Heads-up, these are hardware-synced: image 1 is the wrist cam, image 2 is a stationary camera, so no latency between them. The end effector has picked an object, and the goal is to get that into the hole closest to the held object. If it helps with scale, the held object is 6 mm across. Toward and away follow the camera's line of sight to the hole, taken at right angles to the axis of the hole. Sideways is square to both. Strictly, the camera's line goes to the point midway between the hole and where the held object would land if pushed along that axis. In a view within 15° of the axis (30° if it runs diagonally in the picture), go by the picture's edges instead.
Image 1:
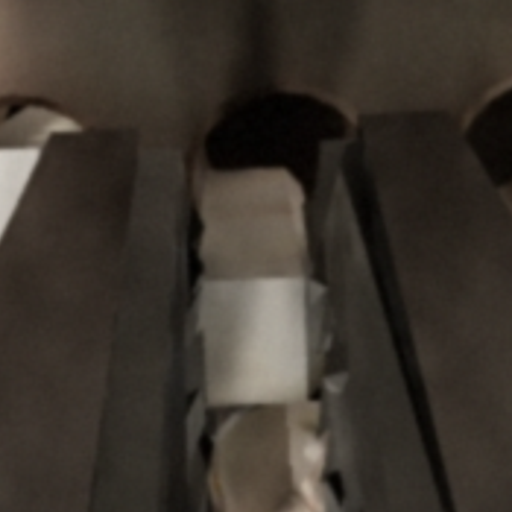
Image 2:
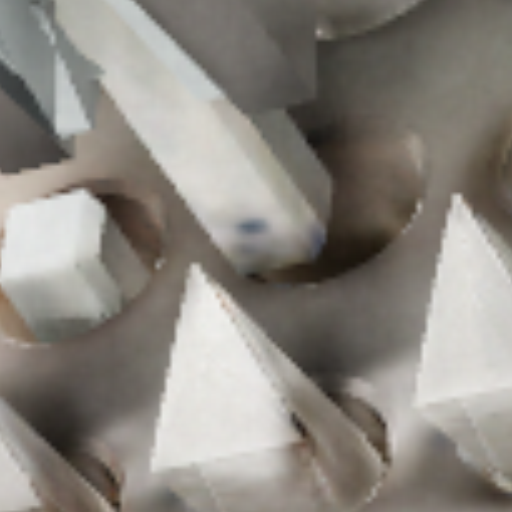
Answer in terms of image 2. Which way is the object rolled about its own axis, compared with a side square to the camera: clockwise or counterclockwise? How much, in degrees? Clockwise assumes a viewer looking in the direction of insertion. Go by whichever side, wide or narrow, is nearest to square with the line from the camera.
31° clockwise
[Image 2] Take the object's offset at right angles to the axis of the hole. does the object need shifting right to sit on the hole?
yes
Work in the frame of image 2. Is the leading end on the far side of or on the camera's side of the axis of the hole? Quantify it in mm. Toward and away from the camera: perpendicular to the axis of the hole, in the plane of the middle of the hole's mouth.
1 mm to the camera's side
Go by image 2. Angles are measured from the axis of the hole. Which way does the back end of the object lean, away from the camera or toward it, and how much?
Toward the camera, 2 degrees.
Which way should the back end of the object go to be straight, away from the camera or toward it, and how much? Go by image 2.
Away from the camera, 2 degrees.
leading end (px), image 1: (254, 214)
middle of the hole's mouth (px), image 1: (284, 186)
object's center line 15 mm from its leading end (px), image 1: (258, 276)
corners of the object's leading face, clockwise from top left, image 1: (205, 170), (300, 166), (302, 258), (210, 262)
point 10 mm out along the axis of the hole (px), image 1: (290, 212)
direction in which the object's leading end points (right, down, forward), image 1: [-0.02, -0.28, 0.96]
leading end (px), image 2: (290, 227)
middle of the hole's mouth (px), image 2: (327, 202)
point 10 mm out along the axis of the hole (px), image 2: (256, 90)
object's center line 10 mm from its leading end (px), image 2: (217, 122)
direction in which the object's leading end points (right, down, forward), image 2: [0.37, 0.60, 0.71]
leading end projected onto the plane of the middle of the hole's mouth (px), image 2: (293, 230)
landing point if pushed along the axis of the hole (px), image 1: (254, 214)
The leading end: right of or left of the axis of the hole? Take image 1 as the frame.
left
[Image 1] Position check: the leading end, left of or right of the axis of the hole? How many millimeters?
2 mm left
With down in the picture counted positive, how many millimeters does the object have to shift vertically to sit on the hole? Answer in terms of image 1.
-2 mm
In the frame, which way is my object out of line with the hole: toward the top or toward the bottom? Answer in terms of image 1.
bottom
